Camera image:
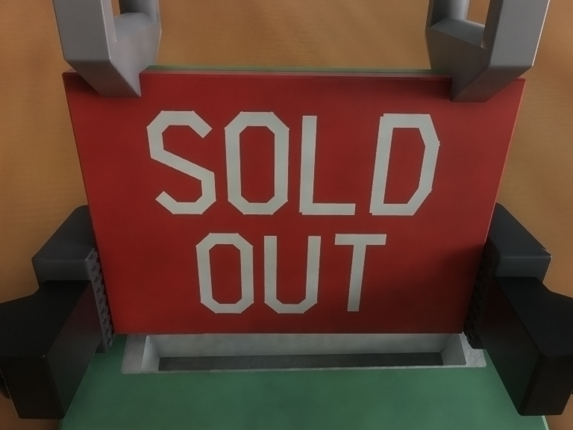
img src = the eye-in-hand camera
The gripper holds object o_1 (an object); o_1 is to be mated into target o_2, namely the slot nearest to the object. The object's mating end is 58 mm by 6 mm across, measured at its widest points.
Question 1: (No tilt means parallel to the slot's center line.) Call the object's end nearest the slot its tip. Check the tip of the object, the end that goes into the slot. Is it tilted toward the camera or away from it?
Toward the camera

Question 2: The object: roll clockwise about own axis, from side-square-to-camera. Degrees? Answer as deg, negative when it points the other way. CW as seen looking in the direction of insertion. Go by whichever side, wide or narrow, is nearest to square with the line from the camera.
-2.4

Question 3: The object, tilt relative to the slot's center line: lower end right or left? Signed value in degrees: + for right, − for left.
1.7

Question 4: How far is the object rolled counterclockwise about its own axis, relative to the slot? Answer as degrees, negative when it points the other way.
-0.6

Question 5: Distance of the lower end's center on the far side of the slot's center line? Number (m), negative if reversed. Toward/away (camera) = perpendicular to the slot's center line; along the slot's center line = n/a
0.0014

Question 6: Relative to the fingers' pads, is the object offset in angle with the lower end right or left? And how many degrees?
Left, 1.0°
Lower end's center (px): [289, 322]
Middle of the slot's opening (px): [304, 349]
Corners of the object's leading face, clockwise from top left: [124, 311], [451, 311], [462, 334], [113, 334]
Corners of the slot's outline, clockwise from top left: [146, 335], [458, 329], [466, 365], [140, 371]
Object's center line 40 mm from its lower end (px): [295, 86]
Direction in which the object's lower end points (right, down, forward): [-0.02, 0.88, 0.47]
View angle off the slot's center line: 20.3°
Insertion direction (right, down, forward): [-0.01, 0.59, 0.81]
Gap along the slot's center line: 0.0084 m
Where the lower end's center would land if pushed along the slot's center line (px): [288, 340]
